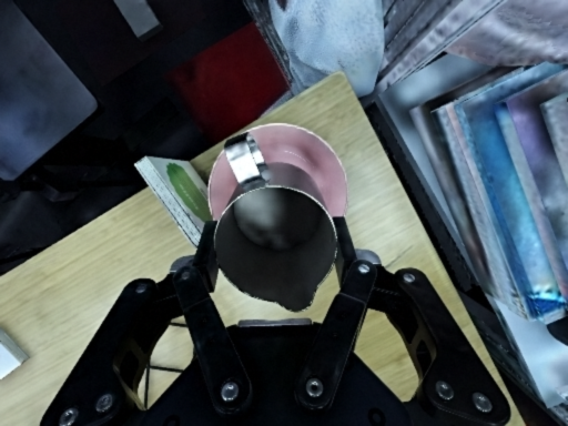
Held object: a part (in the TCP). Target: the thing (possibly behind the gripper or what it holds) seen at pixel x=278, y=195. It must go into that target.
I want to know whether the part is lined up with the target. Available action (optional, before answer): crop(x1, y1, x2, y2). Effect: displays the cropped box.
crop(140, 60, 450, 370)
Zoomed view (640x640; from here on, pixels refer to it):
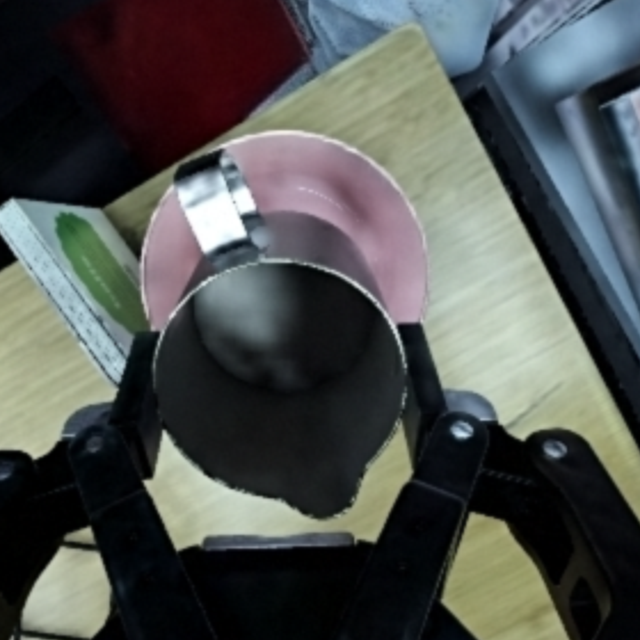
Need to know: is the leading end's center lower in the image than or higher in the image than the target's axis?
lower
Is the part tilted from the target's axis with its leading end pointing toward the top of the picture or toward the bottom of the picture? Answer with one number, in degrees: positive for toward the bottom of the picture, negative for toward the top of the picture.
-8
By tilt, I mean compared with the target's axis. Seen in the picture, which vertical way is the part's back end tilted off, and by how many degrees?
Down, 8°
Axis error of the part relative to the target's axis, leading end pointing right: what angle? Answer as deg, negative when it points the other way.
-1
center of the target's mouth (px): (285, 280)
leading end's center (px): (284, 305)
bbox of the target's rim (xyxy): [144, 135, 426, 415]
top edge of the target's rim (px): (285, 133)
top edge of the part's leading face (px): (283, 210)
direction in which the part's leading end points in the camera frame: [-0.01, -0.28, 0.96]
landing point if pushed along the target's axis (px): (285, 301)
